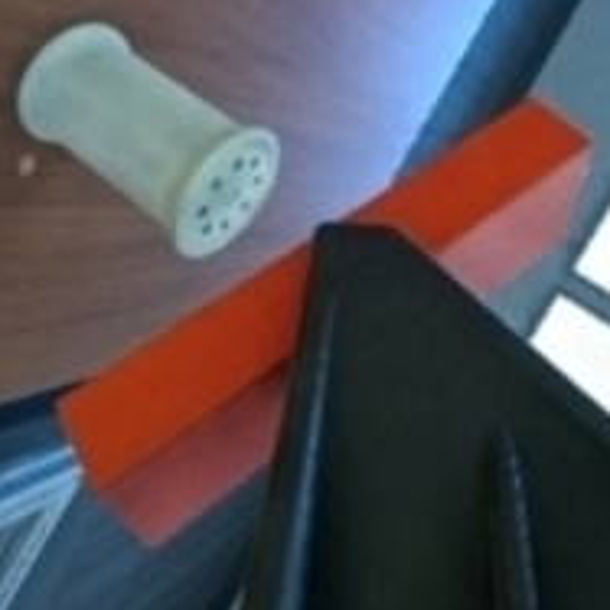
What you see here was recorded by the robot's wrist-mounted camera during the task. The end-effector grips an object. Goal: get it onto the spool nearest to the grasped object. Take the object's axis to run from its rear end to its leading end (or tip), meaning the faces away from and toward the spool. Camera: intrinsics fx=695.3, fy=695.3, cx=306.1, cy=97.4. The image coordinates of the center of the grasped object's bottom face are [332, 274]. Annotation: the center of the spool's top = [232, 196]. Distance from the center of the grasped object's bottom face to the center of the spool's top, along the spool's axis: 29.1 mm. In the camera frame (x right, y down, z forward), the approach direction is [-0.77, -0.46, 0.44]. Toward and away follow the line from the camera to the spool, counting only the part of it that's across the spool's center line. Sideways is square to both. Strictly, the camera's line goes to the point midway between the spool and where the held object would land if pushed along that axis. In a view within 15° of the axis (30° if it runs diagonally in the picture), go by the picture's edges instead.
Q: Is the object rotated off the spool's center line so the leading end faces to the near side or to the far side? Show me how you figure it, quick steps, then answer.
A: If it were straight, the object would be seen about 74° from end-on
It's seen about 64° from end-on
Its rear end leans 74 - 64 = 10° to the near side, so its leading end points to the far side
=> Far side

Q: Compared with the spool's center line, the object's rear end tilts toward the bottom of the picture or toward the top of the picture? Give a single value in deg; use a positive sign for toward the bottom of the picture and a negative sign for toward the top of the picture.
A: +13

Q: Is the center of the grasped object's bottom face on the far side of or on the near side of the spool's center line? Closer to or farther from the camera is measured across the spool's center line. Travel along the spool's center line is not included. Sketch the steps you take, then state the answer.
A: Leading end at [332, 274], spool at [232, 196]
Gap along the axis ≈ 29.1 mm
Pushed straight on, it lands at [207, 182]
Its miss has a component of 27.6 px to the near side
Scale that way ≈ 2.44 px/mm
Offset = 27.6 / 2.44 = 11.3 mm
=> Near side
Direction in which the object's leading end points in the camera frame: [-0.56, -0.55, 0.61]
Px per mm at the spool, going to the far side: 2.3
